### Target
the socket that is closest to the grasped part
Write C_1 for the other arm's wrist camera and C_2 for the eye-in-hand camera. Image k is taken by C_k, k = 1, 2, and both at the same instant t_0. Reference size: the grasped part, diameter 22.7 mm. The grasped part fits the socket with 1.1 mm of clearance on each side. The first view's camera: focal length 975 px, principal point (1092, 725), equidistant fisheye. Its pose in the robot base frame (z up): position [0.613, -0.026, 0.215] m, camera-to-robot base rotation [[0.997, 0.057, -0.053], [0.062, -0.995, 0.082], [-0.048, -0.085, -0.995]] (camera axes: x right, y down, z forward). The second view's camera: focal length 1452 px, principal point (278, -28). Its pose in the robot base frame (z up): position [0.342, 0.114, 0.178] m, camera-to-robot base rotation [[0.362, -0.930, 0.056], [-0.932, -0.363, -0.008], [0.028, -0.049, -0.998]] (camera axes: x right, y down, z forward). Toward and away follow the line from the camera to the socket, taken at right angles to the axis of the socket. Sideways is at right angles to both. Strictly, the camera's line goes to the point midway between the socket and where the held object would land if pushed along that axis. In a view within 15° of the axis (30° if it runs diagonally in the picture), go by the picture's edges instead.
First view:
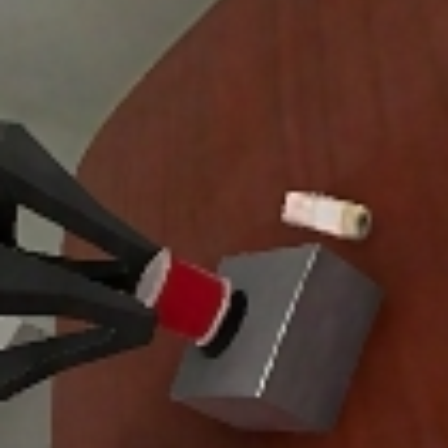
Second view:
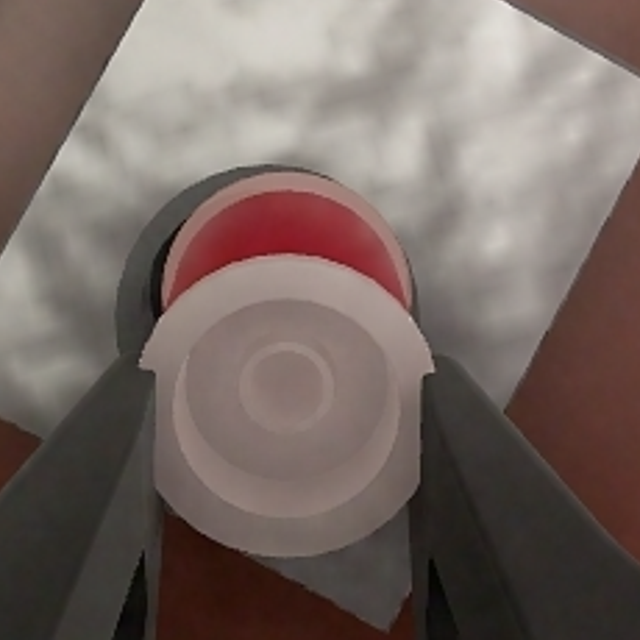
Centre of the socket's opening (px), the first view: (223, 324)
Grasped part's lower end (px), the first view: (213, 312)
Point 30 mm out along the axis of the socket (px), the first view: (160, 288)
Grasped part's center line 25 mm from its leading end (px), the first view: (154, 286)
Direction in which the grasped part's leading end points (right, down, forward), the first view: [0.20, 0.07, 0.98]
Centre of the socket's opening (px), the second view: (267, 317)
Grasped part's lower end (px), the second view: (286, 291)
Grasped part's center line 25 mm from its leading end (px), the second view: (286, 396)
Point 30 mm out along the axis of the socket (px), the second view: (275, 391)
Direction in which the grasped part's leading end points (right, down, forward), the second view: [0.01, -0.10, 1.00]
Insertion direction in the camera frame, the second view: [-0.03, 0.05, 1.00]
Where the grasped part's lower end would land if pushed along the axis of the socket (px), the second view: (283, 276)
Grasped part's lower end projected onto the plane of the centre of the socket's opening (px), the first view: (230, 322)
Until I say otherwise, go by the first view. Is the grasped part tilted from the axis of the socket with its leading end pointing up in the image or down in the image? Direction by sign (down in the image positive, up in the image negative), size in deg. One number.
-5
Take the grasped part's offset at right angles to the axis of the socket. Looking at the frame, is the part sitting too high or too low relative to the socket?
Too high
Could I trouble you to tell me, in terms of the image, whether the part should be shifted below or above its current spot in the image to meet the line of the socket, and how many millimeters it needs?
Below, 2 mm
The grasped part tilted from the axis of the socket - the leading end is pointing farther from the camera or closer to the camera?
Closer
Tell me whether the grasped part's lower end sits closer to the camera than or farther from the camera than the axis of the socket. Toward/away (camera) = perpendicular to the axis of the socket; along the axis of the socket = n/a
Closer
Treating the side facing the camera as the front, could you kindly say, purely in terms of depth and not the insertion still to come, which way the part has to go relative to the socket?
Toward the back
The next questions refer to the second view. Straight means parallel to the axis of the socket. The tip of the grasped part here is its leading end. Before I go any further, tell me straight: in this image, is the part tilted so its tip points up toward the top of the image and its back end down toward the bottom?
Yes
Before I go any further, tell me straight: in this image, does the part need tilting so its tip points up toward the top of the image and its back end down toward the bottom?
No
